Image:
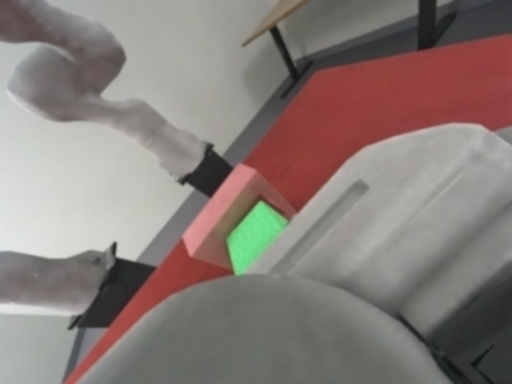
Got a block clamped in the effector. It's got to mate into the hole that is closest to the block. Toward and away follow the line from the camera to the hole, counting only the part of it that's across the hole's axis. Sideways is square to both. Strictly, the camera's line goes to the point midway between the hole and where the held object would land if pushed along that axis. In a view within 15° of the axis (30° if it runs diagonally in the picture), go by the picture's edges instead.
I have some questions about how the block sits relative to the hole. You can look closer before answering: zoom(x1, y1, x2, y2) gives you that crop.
zoom(180, 180, 310, 310)
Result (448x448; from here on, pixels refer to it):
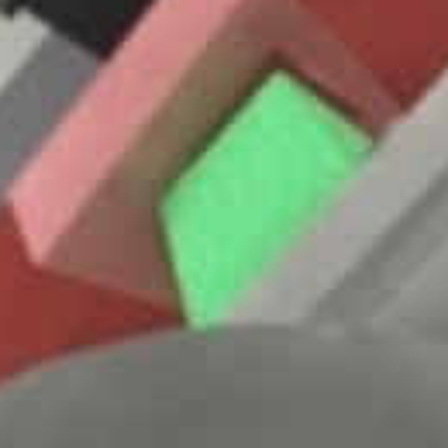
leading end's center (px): x=278, y=176
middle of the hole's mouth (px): x=279, y=142
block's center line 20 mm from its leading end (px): x=300, y=214
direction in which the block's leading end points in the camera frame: [-0.31, -0.38, 0.87]
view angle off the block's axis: 41 degrees
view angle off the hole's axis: 47 degrees
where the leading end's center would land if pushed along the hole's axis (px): x=261, y=160
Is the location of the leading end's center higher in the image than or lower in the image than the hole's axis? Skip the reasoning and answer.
lower
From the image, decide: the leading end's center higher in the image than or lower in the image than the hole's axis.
lower
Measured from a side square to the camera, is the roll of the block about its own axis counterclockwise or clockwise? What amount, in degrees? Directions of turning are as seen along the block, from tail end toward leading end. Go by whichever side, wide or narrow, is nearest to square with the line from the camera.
counterclockwise, 21 degrees
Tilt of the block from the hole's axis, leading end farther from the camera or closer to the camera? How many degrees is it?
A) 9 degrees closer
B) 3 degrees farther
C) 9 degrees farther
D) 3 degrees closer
C
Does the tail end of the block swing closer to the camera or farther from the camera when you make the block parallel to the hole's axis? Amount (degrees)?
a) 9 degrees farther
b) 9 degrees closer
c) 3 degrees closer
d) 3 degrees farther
a
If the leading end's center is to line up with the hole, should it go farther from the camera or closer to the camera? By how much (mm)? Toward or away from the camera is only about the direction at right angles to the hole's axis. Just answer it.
farther, 2 mm
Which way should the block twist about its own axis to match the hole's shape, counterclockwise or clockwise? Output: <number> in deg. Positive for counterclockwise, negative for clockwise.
-2
